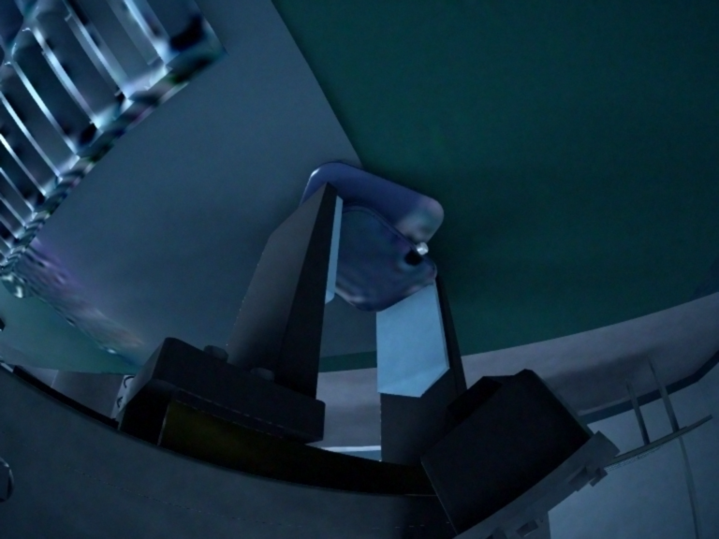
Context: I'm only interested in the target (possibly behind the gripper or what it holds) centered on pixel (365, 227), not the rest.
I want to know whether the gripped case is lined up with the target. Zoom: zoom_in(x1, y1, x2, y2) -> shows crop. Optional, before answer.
zoom_in(230, 60, 520, 350)
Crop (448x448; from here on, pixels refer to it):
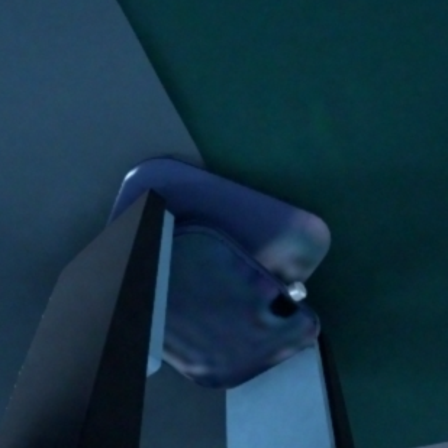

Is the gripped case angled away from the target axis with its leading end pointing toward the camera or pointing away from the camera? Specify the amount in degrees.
0°

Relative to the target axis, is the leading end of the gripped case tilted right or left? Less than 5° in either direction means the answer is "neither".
neither

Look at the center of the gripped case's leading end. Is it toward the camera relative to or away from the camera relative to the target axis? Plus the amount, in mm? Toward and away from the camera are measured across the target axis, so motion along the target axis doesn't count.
Away, 9.7 mm

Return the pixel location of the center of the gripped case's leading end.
(213, 303)

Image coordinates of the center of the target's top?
(209, 258)

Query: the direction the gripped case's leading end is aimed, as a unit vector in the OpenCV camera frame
[0.02, -0.72, 0.69]

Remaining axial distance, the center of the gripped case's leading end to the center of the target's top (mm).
4.0 mm

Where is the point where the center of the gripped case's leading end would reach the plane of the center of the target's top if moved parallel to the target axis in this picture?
(213, 291)
